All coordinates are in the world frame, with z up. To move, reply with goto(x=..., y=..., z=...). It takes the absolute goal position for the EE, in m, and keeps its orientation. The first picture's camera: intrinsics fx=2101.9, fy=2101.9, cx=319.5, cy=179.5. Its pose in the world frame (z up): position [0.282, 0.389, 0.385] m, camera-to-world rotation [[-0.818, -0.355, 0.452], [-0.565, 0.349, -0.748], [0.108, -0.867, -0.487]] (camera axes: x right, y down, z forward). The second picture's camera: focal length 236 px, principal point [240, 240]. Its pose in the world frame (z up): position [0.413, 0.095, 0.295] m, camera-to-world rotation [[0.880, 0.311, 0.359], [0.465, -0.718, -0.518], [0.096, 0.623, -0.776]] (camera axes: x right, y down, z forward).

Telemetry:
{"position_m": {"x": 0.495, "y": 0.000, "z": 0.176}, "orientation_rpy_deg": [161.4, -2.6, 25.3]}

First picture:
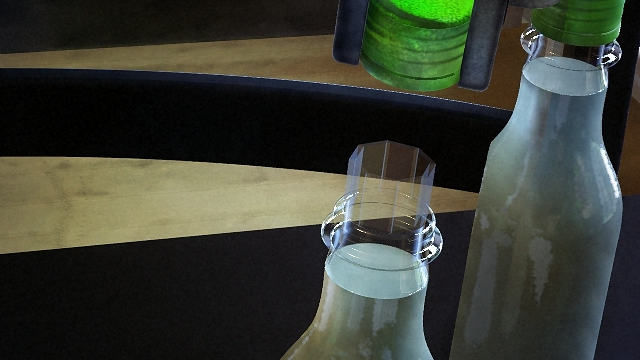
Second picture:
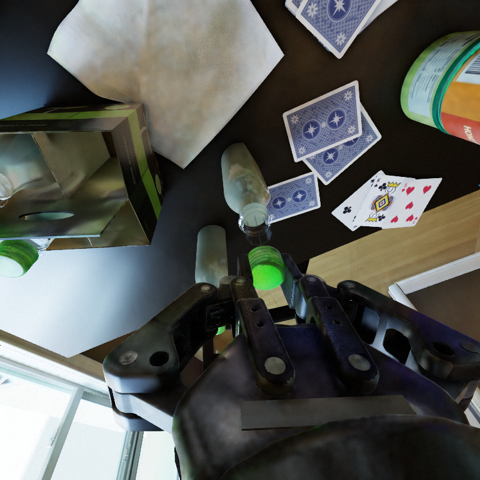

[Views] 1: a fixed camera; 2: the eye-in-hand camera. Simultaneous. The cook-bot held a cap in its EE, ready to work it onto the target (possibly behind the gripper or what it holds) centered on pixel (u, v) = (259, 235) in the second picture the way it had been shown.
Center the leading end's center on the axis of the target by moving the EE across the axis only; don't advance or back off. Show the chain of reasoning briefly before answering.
Now at {"x": 0.495, "y": 0.000, "z": 0.176}
Move by {"x": 0.000, "y": 0.002, "z": 0.000}
x: 0.495 + 0.000 = 0.495
y: 0.000 + 0.002 = 0.002
z: 0.176 + 0.000 = 0.176
Final answer: goto(x=0.495, y=0.002, z=0.176)
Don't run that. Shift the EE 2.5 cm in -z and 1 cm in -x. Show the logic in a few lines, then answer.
Now at {"x": 0.495, "y": 0.000, "z": 0.176}
Move by {"x": -0.010, "y": 0.000, "z": -0.025}
x: 0.495 - 0.010 = 0.485
y: 0.000 + 0.000 = 0.000
z: 0.176 - 0.025 = 0.151
Final answer: goto(x=0.485, y=0.000, z=0.151)
